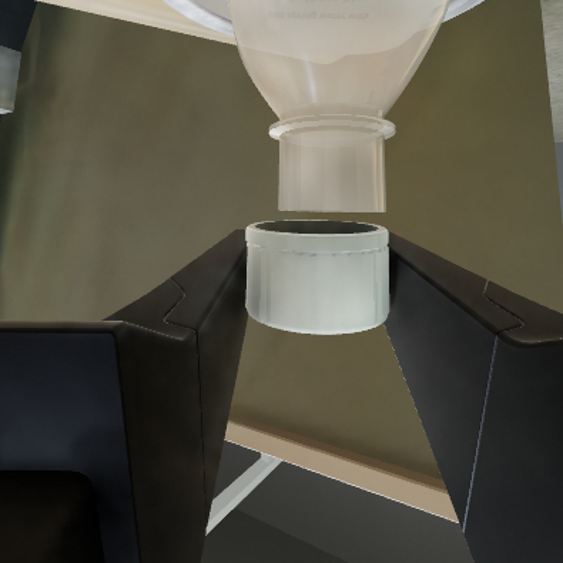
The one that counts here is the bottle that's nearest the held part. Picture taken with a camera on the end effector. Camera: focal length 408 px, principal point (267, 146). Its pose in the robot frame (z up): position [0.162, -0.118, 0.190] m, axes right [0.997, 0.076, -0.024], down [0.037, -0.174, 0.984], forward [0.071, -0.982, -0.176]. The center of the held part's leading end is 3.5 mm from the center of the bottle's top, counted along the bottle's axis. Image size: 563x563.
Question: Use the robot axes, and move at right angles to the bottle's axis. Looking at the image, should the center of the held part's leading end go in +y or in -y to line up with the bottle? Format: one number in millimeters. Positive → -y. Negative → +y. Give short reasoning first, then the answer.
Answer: Move right ≈ 3.6 mm, along [0.98, 0.21, 0.00]
Move away from the camera ≈ 0.6 mm, along [0.21, -0.98, 0.00]
y: 3.6 × 0.21 + 0.6 × -0.98 = 0.2 mm
=> -0.2
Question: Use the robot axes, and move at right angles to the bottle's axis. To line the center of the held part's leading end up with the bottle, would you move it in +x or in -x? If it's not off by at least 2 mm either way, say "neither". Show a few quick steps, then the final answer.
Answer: Move right ≈ 3.6 mm, along [0.98, 0.21, 0.00]
Move away from the camera ≈ 0.6 mm, along [0.21, -0.98, 0.00]
x: 3.6 × 0.98 + 0.6 × 0.21 = 3.7 mm
=> +x
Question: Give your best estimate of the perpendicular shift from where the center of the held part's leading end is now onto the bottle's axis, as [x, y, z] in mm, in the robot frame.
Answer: [3.7, 0.2, 0.0]
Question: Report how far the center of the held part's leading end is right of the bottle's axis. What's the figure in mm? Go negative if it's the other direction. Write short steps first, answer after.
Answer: Leading end at (315, 226), bottle at (331, 211)
Gap along the axis ≈ 3.5 mm
Pushed straight on, it lands at (315, 211)
Its miss has a component of 15.6 px left
Scale that way ≈ 4.31 px/mm
Offset = 15.6 / 4.31 = 3.6 mm
=> -3.6
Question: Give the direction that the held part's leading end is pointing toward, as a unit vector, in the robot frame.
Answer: [-0.03, 0.09, -1.00]
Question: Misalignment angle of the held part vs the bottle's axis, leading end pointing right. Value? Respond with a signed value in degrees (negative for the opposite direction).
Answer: 0
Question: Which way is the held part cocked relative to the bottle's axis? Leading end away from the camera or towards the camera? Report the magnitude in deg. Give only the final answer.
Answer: Towards, 6 deg
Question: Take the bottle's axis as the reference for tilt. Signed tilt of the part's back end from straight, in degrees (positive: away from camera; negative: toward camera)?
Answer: +6°
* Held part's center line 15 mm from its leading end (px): (315, 292)
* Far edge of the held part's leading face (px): (316, 219)
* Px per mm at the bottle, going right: 4.3
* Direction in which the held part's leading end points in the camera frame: [0.01, -1.00, 0.08]
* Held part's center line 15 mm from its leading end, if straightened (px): (315, 293)
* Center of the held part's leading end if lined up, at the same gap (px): (331, 226)
